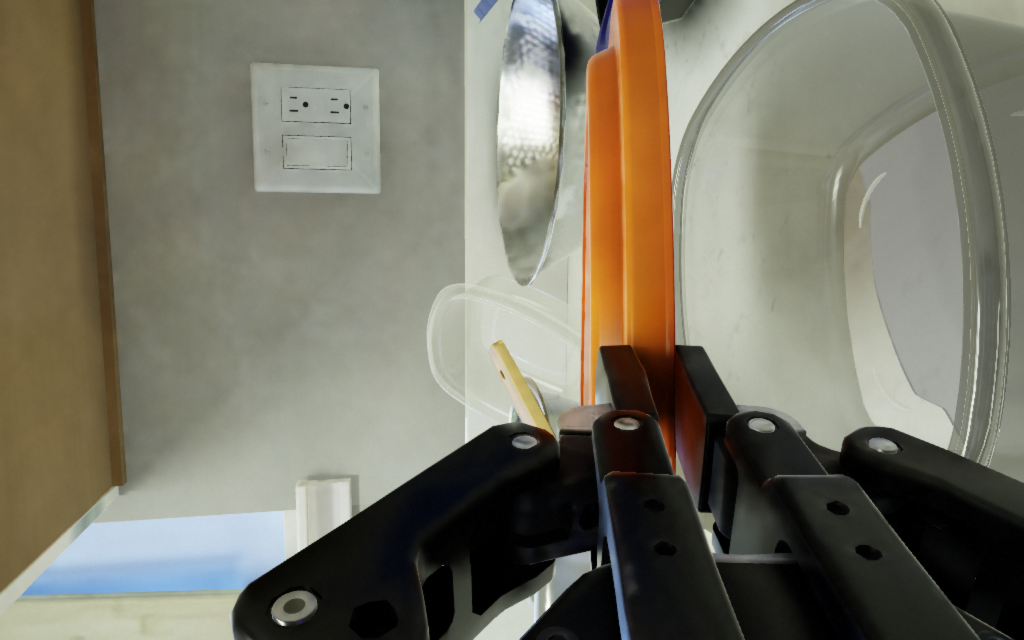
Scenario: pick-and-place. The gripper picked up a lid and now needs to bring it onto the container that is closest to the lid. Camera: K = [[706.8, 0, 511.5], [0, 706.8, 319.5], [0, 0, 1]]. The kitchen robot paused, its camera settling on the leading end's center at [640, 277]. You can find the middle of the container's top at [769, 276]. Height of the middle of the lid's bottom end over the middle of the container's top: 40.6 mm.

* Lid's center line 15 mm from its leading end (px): [597, 277]
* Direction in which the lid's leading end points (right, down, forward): [1.00, 0.01, -0.08]
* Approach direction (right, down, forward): [0.98, -0.02, 0.19]
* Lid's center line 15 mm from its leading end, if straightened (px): [599, 277]
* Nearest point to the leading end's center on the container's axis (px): [657, 276]
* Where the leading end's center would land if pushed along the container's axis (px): [746, 277]
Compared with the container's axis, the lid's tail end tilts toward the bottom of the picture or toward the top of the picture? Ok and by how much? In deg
1 degree up
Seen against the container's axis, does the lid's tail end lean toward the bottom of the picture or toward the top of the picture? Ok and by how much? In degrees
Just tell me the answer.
1 degree up
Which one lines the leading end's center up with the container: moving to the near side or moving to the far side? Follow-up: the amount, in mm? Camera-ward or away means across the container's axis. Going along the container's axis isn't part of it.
15.6 mm to the near side
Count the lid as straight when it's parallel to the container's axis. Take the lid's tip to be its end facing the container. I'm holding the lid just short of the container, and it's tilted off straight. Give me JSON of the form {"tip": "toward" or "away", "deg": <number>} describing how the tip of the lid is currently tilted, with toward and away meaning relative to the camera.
{"tip": "toward", "deg": 16}
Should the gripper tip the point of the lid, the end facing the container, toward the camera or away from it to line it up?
Away from it
